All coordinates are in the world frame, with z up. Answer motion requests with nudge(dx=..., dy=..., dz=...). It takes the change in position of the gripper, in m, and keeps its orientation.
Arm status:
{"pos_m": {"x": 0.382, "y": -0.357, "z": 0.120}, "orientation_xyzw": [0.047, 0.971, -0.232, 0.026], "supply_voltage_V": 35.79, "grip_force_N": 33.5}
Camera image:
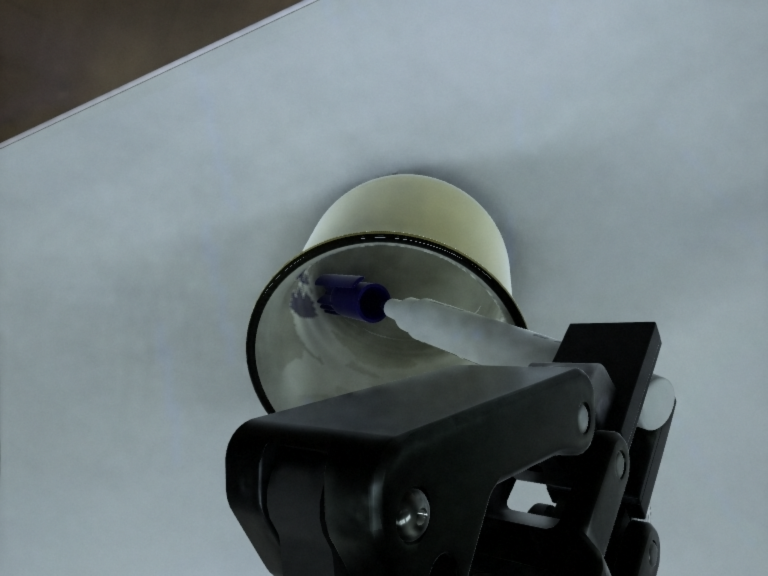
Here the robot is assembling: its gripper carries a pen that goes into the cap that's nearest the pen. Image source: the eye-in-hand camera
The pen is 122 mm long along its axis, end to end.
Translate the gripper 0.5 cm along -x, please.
nudge(dx=-0.005, dy=0.000, dz=0.000)
